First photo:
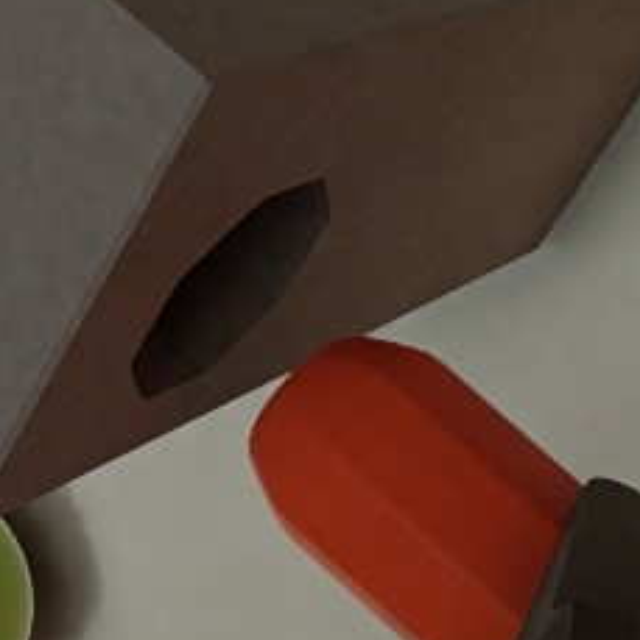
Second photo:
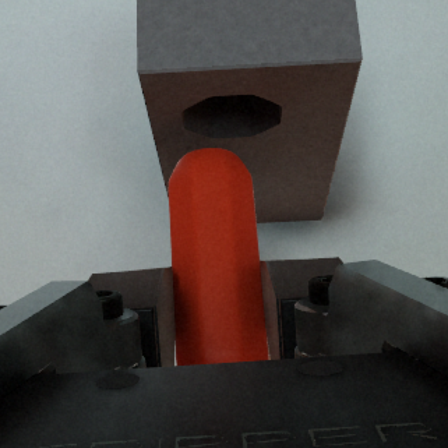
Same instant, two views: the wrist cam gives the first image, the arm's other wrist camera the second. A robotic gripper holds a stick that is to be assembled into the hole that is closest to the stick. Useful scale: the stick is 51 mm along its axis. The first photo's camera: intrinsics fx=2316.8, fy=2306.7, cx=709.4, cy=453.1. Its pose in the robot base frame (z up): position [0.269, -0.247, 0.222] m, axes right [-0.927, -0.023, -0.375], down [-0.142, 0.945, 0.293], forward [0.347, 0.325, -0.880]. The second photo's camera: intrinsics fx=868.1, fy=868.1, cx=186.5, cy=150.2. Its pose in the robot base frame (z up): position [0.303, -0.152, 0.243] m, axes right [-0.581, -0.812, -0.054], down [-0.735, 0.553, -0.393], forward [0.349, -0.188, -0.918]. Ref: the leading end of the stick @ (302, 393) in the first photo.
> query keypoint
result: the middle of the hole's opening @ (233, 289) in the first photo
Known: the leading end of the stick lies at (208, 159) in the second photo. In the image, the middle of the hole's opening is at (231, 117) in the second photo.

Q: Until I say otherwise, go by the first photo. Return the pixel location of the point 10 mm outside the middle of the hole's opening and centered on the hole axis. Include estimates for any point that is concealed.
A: (328, 371)
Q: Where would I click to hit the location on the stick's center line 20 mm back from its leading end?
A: (485, 556)
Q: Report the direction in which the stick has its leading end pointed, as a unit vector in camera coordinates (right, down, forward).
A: [-0.75, -0.64, 0.17]
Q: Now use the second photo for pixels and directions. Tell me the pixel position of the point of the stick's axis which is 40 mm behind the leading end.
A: (221, 344)
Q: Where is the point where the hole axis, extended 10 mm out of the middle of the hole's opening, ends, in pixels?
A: (234, 160)
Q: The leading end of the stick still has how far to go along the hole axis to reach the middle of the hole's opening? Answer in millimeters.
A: 8.1 mm
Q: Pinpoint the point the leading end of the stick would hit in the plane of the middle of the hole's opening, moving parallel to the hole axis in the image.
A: (207, 125)
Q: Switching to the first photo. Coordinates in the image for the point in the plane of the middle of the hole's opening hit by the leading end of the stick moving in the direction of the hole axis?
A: (228, 329)
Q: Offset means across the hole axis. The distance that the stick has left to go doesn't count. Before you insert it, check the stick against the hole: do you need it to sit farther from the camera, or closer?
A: Closer
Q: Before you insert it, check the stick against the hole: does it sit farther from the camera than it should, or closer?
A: Farther
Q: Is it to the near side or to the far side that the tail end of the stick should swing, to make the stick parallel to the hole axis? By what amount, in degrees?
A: Far side, 4 degrees
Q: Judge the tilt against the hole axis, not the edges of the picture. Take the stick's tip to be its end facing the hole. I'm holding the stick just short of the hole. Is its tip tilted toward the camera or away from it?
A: Away from the camera.
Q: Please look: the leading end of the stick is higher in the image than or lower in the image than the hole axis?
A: Lower
